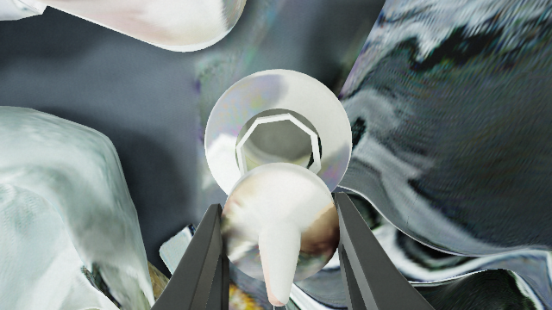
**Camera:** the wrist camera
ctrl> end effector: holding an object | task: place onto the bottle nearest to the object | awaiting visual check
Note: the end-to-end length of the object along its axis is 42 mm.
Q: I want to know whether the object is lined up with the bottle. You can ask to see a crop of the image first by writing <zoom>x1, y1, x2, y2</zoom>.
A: <zoom>150, 40, 420, 310</zoom>
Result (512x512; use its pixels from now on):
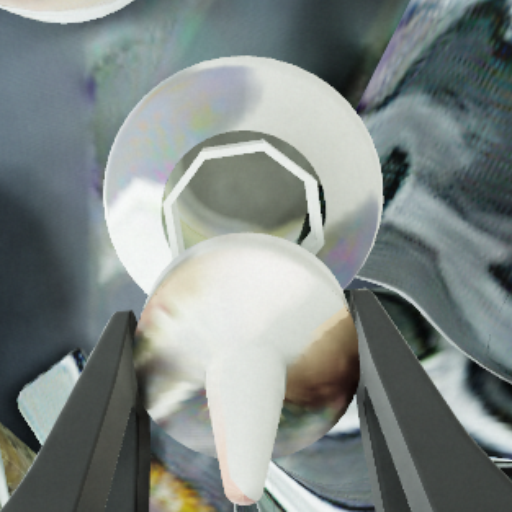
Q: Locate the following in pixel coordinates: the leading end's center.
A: [246, 328]
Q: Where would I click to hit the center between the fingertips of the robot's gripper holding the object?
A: [243, 318]
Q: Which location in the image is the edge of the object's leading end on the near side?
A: [240, 231]
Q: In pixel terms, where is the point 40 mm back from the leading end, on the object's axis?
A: [244, 484]
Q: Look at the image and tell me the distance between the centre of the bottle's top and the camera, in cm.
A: 12.1 cm
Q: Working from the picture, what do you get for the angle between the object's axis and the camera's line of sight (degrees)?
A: 28°
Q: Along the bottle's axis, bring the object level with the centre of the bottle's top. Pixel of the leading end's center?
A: [245, 309]
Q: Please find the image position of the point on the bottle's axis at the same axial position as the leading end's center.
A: [245, 235]
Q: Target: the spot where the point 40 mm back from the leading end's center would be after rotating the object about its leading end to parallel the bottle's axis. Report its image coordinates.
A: [251, 449]
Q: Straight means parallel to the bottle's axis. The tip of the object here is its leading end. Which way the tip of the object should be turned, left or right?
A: It should be turned to the left.
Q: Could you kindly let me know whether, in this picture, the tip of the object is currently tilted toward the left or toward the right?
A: The tip is tilted toward the right.
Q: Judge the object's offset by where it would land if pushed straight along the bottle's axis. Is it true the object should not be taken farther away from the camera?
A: Yes
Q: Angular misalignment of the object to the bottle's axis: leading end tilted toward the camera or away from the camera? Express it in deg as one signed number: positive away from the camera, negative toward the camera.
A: -7
